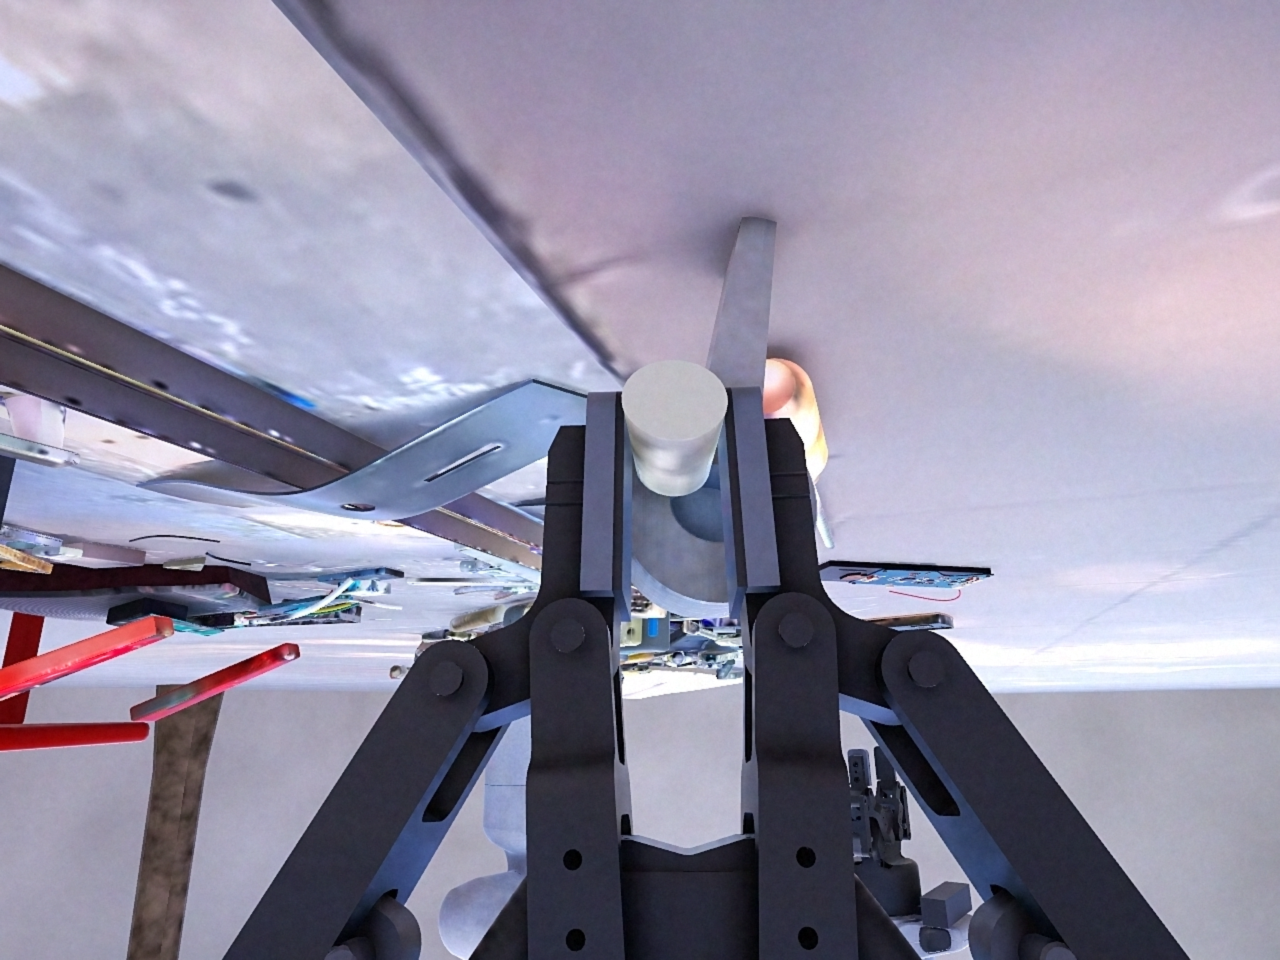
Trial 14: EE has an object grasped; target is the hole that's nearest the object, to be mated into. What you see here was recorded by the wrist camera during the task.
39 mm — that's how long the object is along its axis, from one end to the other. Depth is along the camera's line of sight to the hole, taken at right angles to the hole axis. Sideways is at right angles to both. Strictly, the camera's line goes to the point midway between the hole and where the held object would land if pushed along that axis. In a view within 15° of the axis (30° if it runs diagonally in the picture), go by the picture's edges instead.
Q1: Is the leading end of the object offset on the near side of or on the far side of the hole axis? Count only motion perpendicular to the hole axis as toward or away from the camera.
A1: Far side

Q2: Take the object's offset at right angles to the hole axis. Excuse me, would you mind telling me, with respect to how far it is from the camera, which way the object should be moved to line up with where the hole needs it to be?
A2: Nearer the camera

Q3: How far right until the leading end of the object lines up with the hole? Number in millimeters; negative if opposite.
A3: +12.1

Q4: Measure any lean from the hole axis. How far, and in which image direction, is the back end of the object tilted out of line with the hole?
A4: 4° to the left

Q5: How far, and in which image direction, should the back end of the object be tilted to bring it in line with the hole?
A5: 4° to the right

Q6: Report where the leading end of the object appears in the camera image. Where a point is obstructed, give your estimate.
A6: (672, 467)

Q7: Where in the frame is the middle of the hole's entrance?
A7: (717, 502)

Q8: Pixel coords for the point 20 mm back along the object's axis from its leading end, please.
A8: (673, 437)

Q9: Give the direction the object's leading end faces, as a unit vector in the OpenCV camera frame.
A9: [0.03, 0.28, 0.96]

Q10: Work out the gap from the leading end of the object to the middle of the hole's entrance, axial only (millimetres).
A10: 2.6

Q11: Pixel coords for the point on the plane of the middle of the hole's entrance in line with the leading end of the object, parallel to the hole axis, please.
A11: (671, 471)
